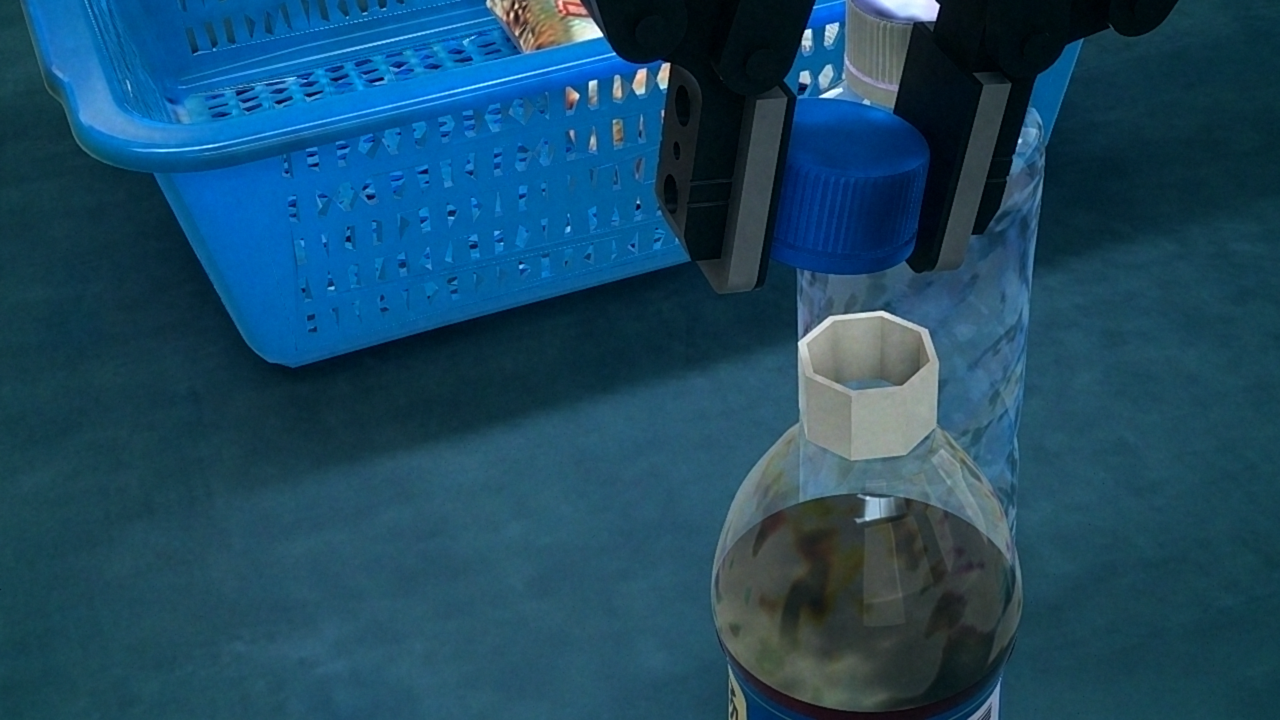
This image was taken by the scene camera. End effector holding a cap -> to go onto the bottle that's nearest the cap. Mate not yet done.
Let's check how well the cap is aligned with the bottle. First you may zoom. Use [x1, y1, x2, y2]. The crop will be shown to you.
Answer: [550, 20, 1050, 520]
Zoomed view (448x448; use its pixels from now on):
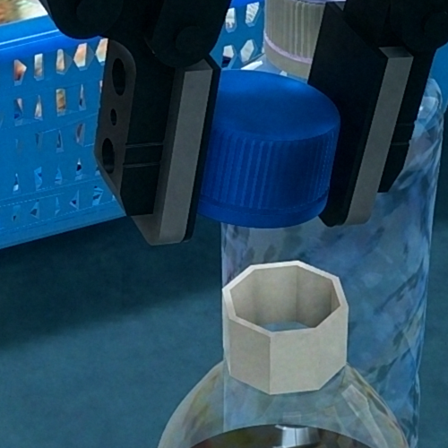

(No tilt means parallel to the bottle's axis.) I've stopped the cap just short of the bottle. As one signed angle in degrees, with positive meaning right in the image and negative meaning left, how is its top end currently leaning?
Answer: 9°

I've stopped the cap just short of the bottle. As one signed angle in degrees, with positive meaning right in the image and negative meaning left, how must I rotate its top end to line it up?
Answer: -9°

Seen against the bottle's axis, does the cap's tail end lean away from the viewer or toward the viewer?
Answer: Away

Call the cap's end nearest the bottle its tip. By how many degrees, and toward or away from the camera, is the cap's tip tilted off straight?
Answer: 6 degrees, toward the camera.

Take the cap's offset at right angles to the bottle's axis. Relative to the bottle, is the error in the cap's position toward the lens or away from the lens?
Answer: Toward the lens

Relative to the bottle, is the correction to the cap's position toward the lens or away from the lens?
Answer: Away from the lens
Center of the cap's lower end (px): (245, 188)
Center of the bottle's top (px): (284, 297)
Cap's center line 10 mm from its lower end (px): (253, 140)
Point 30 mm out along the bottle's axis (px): (285, 170)
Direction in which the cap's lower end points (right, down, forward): [-0.11, 0.84, 0.53]
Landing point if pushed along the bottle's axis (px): (245, 309)
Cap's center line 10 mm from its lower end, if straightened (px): (244, 142)
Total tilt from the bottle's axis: 11 deg
